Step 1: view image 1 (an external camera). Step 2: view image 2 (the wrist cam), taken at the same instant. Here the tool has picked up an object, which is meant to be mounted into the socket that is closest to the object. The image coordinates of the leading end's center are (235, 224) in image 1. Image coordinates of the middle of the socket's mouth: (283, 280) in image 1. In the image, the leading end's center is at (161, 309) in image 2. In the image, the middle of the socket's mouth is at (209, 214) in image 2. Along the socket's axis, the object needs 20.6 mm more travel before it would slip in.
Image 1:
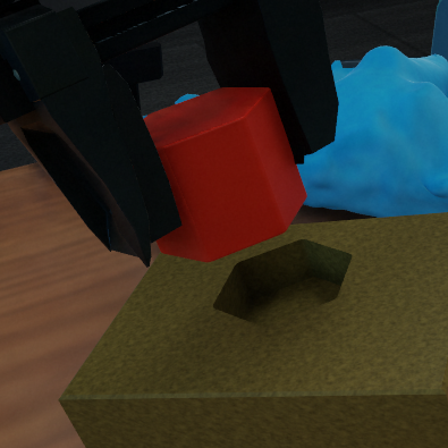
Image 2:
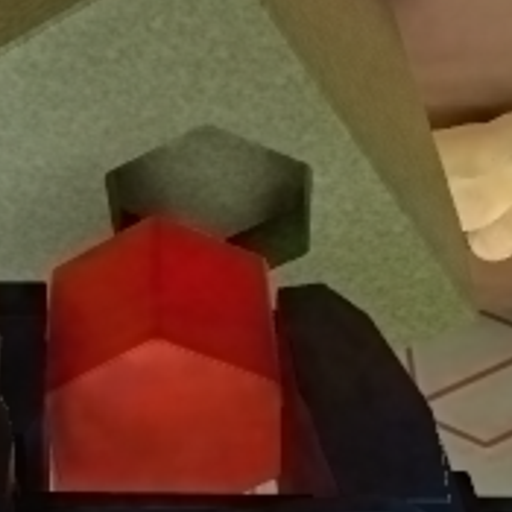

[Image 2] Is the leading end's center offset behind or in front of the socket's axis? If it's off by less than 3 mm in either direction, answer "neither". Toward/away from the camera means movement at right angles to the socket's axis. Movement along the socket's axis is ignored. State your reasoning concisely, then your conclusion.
Image 2: leading end at (161, 309), socket at (209, 214)
Image 1: leading end at (235, 224), socket at (283, 280)
Let g be the gap along the axis, d the offset away from image 2's camera, and s the offset to the right in image 2
s ≈ -7.2 mm
In image 2 it looks 13.8 mm out along the axis: 0.67 g + 0.74 d + 0.02 s = 13.8
In image 1 it looks 15.3 mm out along the axis: 0.84 g - 0.46 d + 0.27 s = 15.3
Solving: g = 20.6 mm, d = 0.2 mm
Answer: neither
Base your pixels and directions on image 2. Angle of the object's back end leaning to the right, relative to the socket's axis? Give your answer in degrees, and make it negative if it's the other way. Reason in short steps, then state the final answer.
Leading end at (161, 309)
20 mm back along its center line: (163, 404)
If it were straight, that would be at (159, 415)
The difference has a component of 3.8 px to the right
At about 7.34 px/mm, that's 3.8 / 7.34 = 0.5 mm
Its back end leans asin(0.5 / 20) = 1° that way, so its leading end points to the left
Answer: 1
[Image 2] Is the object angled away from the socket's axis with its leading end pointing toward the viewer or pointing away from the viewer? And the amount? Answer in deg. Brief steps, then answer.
Leading end at (161, 309)
20 mm back along its center line: (163, 404)
If it were straight, that would be at (159, 415)
The difference has a component of 10.1 px toward the viewer
At about 4.68 px/mm, that's 10.1 / 4.68 = 2.2 mm
Its back end leans asin(2.2 / 20) = 6° that way, so its leading end points away from the viewer
Answer: 6 degrees away
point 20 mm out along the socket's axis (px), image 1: (259, 210)
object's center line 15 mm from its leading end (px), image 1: (211, 164)
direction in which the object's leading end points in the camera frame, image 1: [0.28, 0.84, 0.46]
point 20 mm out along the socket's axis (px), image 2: (211, 306)
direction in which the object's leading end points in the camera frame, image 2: [0.00, -0.68, 0.74]
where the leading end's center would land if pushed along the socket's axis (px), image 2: (163, 215)
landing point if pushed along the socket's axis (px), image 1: (261, 296)
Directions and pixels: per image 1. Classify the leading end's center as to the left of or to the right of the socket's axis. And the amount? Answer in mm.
6.2 mm left
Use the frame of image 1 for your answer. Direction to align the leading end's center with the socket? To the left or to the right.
right
